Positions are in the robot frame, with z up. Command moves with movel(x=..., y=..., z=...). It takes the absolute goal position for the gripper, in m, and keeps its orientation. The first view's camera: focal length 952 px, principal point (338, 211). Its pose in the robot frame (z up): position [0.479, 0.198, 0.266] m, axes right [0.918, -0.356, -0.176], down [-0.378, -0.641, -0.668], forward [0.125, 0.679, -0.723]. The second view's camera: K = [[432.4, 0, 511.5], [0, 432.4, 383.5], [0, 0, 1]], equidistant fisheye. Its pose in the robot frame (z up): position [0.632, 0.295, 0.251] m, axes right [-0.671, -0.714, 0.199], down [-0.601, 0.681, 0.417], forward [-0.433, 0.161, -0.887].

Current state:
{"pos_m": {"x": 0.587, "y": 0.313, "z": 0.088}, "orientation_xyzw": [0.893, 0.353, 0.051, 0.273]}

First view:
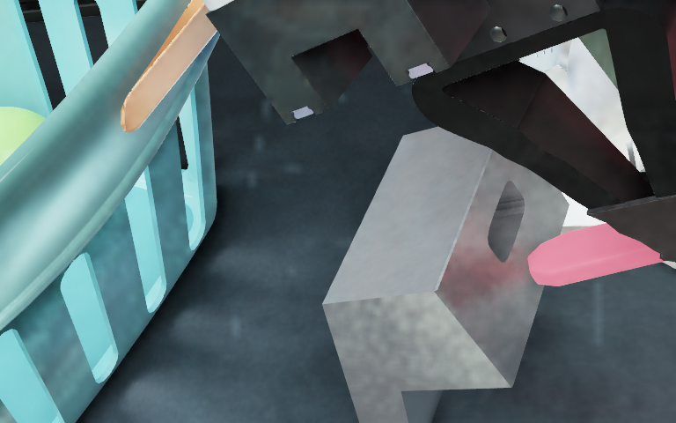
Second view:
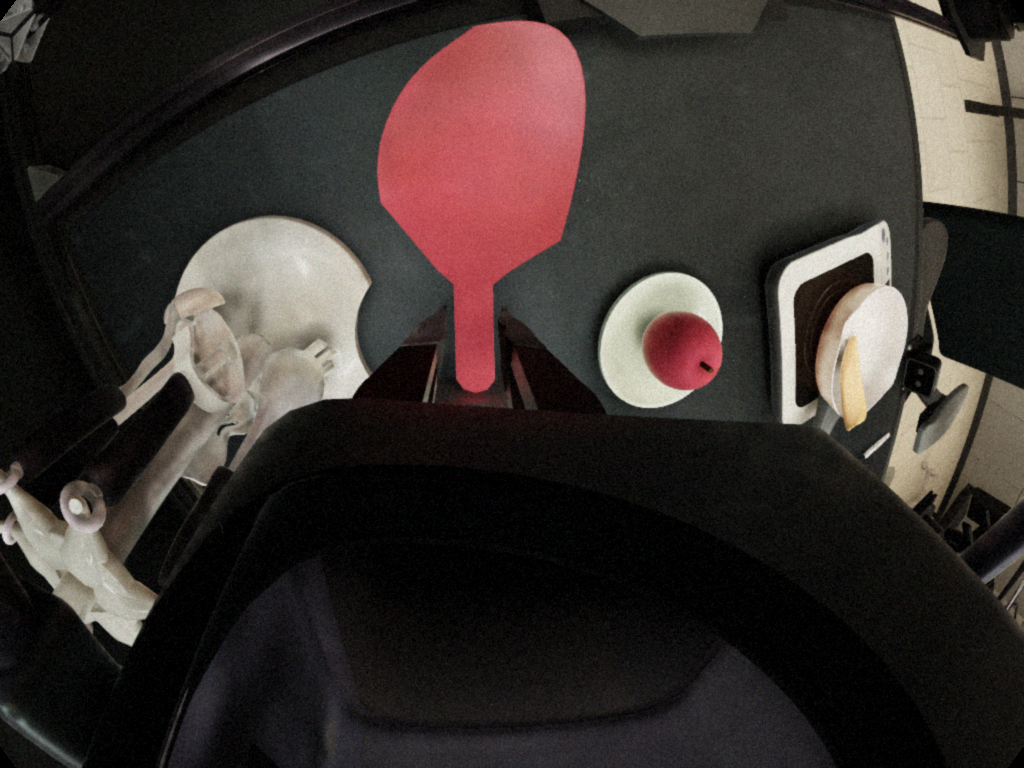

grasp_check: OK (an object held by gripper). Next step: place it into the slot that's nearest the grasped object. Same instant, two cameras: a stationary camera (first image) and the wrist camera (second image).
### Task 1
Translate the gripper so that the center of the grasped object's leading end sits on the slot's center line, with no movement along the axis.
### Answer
movel(x=0.584, y=0.319, z=0.101)
